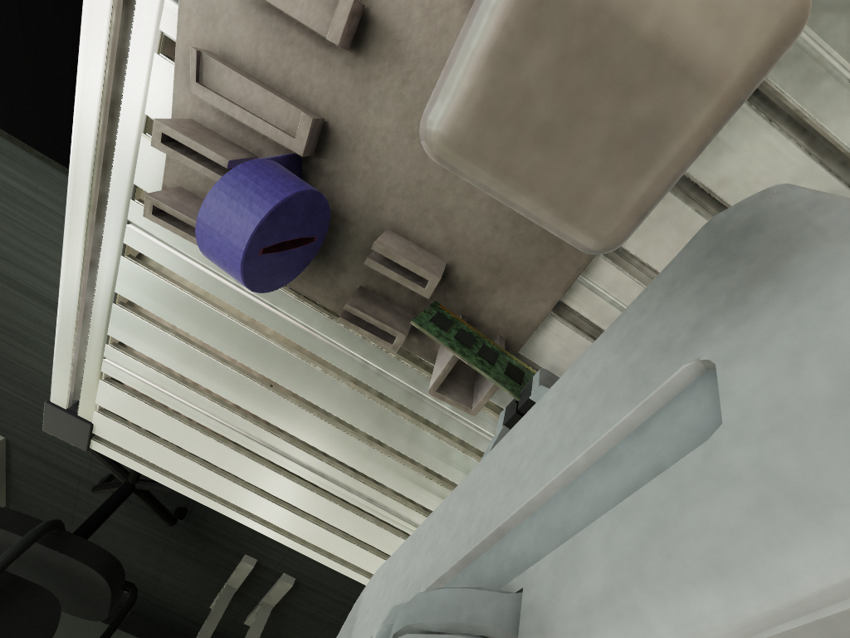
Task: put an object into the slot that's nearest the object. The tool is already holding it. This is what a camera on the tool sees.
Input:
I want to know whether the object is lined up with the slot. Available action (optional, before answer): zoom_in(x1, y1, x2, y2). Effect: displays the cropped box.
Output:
zoom_in(260, 100, 690, 530)
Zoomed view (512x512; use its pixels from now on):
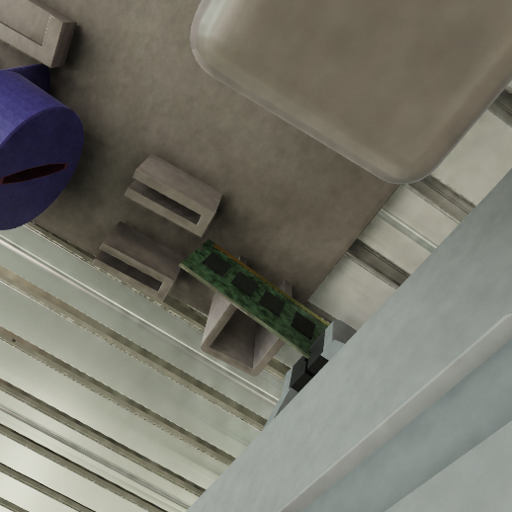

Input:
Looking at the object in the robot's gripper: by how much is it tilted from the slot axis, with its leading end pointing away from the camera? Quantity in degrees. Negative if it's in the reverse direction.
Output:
0

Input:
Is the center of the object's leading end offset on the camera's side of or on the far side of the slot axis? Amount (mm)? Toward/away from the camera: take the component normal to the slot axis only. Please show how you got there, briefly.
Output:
Leading end at [194, 251], slot at [36, 172]
Gap along the axis ≈ 61.8 mm
Pushed straight in, it lands at [75, 166]
Its miss has a component of 28.1 px away from the camera
Scale that way ≈ 1.24 px/mm
Offset = 28.1 / 1.24 = 22.7 mm
Final answer: 22.7 mm to the far side
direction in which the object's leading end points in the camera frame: [-0.81, -0.58, 0.11]
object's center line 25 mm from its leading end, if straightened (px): [245, 287]
